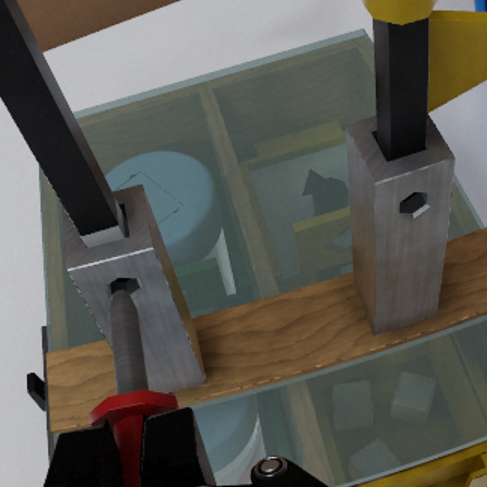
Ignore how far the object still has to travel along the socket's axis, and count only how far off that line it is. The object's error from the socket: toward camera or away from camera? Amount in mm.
Toward camera, 14 mm.
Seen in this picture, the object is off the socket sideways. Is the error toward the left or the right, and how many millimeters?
Toward the left, 1 mm
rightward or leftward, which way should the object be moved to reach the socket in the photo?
rightward
